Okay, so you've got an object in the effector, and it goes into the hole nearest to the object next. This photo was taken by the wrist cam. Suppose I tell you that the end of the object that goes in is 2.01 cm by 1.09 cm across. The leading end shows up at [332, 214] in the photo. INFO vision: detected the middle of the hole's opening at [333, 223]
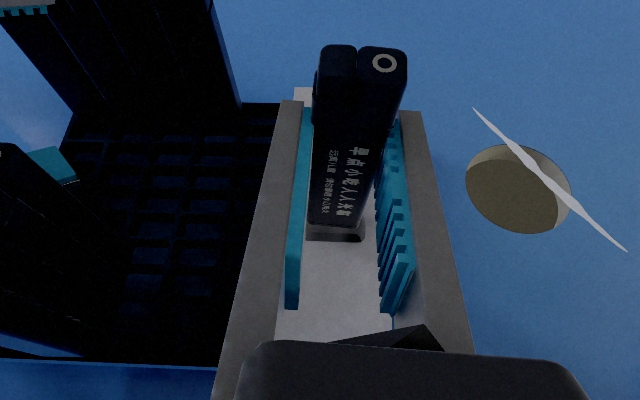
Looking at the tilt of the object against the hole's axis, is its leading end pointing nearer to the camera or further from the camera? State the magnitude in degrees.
further, 1°
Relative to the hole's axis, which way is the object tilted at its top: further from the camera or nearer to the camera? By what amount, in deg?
nearer, 1°
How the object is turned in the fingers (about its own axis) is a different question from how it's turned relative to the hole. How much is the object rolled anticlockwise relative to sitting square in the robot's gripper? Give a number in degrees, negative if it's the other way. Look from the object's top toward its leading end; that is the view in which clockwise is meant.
-1
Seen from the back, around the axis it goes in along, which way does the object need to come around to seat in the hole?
Counterclockwise
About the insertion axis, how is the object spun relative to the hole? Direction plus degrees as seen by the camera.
CW 2°
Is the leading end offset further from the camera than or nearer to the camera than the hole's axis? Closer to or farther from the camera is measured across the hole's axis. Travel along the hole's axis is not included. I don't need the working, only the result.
further
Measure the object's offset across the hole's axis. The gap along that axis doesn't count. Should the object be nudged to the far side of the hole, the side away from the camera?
No
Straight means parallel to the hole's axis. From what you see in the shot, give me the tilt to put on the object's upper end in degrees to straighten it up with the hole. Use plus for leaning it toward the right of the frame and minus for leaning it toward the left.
-4°
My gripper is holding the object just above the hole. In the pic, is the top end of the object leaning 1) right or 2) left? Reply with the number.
1
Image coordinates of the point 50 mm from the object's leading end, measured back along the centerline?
[347, 138]
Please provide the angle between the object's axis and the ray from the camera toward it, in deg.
25°
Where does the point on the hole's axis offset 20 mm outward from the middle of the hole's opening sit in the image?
[333, 198]
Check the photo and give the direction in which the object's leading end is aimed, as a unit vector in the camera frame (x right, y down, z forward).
[-0.05, 0.44, 0.89]
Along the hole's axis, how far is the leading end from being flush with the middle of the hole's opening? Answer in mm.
3 mm
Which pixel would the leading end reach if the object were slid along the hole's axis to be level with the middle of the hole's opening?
[332, 218]
